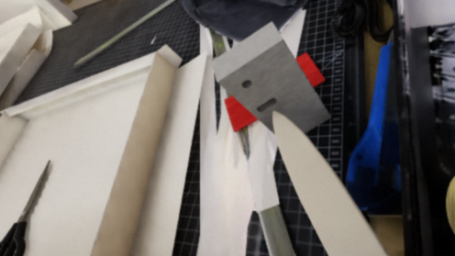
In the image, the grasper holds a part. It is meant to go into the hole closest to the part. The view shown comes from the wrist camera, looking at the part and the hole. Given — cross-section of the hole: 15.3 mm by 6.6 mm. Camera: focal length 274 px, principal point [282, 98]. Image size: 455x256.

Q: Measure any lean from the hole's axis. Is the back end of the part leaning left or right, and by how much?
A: Right, 4.4°
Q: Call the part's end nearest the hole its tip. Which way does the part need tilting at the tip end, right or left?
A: Right
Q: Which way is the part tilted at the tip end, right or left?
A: Left
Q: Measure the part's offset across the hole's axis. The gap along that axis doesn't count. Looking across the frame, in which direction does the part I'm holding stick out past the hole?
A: To the right.
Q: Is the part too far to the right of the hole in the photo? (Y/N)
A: Y
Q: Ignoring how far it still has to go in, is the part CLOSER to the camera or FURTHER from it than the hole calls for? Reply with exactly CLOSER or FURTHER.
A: FURTHER
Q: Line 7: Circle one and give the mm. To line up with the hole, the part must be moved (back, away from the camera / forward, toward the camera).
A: Forward, toward the camera, 4.4 mm
